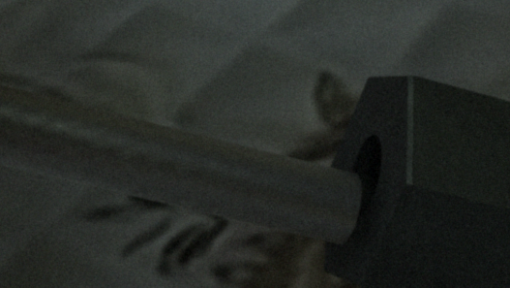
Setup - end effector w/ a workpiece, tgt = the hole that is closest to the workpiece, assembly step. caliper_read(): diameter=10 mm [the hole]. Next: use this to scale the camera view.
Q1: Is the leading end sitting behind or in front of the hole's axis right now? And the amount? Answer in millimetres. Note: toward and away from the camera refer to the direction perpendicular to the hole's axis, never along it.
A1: In front, 4.2 mm
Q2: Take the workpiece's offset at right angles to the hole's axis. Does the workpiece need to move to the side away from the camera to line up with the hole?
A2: Yes
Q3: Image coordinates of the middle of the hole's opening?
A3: (364, 175)
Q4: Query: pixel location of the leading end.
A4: (347, 208)
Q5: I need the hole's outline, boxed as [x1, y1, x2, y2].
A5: [348, 134, 381, 217]
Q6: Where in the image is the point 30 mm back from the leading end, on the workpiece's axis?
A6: (97, 148)
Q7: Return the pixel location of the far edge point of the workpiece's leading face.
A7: (336, 205)
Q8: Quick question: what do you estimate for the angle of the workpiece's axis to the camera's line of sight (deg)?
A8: 71°
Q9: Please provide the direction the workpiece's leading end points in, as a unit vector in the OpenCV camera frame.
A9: [0.92, 0.28, 0.28]
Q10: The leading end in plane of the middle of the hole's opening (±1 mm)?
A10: No
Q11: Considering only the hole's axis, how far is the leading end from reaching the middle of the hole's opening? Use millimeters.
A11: 2.6 mm
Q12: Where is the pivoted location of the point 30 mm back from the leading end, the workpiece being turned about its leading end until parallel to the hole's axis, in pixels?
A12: (96, 149)
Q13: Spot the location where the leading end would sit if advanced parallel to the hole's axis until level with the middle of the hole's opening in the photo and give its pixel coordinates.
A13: (368, 213)
